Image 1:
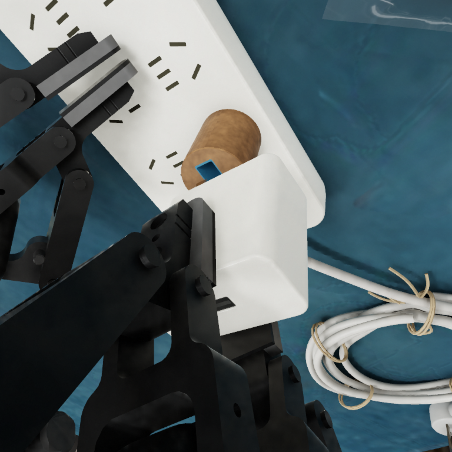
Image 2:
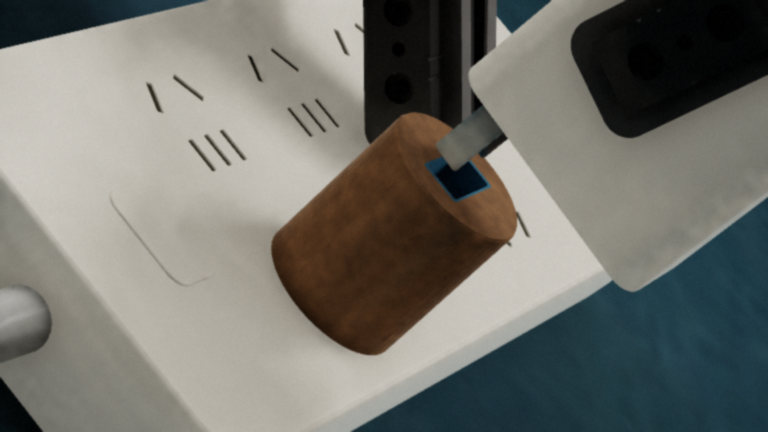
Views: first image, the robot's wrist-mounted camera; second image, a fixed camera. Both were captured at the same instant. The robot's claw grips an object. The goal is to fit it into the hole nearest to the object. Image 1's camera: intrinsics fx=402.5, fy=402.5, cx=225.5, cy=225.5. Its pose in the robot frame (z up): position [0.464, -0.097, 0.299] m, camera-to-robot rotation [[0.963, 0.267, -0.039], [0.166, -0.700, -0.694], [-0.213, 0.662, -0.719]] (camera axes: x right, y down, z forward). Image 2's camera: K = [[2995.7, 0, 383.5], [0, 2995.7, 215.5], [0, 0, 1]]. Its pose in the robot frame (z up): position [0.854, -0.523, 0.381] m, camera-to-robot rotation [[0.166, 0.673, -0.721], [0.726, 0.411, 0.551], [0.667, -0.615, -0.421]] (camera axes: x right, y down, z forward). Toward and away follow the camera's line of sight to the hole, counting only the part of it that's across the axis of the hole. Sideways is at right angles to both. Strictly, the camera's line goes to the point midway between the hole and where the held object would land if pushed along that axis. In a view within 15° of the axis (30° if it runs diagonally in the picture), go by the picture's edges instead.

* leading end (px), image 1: [211, 192]
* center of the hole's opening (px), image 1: [214, 178]
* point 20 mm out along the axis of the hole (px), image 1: [202, 207]
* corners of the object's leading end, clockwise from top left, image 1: [195, 183], [207, 177], [226, 200], [214, 205]
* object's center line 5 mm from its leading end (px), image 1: [209, 199]
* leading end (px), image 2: [459, 151]
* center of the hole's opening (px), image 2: [458, 175]
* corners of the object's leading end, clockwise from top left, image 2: [433, 145], [465, 131], [484, 158], [453, 172]
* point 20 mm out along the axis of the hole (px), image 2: [531, 108]
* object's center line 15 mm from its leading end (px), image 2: [516, 105]
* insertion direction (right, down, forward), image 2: [-0.67, 0.61, 0.42]
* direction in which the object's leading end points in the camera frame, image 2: [-0.68, 0.56, 0.47]
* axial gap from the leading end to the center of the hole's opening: 4.6 mm
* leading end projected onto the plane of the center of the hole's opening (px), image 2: [442, 167]
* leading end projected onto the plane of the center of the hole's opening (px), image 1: [213, 185]

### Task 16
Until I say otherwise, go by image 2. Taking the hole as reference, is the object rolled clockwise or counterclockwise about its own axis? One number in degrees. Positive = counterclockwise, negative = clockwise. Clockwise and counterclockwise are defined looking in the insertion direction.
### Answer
0

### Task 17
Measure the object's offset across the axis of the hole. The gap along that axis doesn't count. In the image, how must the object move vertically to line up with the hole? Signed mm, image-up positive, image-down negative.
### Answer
-3.1 mm

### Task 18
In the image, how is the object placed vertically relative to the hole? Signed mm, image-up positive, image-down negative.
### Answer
+3.1 mm

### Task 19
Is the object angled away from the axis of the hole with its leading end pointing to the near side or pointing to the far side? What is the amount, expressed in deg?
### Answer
far side, 3 degrees

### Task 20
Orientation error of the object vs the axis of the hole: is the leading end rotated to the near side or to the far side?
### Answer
far side

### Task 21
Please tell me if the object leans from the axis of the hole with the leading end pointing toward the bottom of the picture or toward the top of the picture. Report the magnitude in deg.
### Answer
up, 3 degrees

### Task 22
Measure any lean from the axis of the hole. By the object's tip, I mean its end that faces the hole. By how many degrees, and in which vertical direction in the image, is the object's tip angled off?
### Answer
3° up

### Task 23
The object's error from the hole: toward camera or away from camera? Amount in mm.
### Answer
Toward camera, 2.7 mm.

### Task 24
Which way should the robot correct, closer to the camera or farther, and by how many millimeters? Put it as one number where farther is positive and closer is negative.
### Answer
+2.7 mm

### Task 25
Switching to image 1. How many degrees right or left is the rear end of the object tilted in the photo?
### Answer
4° right.

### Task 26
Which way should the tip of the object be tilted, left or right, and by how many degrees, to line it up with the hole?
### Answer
Right, 4 degrees

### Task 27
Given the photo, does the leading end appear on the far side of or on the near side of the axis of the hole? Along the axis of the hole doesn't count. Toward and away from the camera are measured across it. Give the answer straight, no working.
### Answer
far side

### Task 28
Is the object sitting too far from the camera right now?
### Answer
Yes
